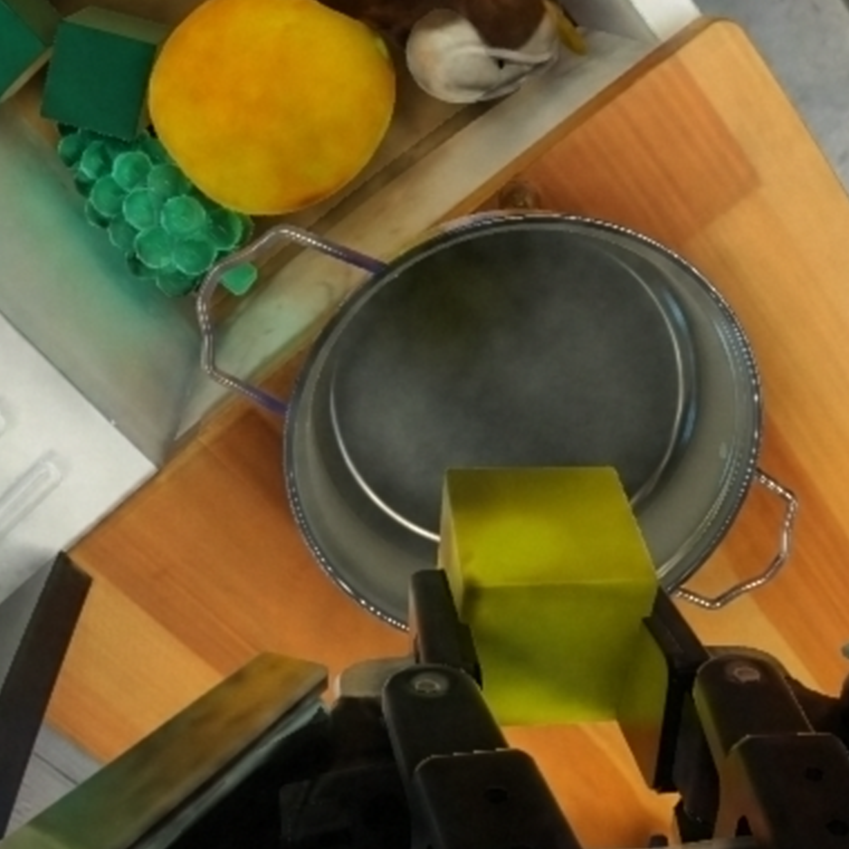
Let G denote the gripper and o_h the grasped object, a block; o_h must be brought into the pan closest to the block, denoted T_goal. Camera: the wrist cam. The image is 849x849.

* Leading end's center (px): (521, 539)
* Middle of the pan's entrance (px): (532, 457)
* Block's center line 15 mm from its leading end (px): (536, 598)
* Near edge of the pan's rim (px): (455, 239)
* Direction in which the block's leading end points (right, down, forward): [-0.07, -0.55, 0.83]
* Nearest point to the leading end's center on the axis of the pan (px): (566, 546)
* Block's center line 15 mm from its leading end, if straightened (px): (536, 589)
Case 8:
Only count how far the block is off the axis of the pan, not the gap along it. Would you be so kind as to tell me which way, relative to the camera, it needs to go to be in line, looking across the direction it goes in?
Away from the camera
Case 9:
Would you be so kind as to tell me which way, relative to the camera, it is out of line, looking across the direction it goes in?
Toward the camera
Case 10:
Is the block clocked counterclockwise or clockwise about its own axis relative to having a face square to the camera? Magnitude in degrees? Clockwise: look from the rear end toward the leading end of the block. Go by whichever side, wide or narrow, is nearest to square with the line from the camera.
17° clockwise
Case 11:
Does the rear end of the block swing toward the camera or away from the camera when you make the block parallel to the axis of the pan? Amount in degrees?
7° toward
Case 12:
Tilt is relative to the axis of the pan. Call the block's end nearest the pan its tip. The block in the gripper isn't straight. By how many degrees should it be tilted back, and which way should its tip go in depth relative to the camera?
7°, tip away from the camera
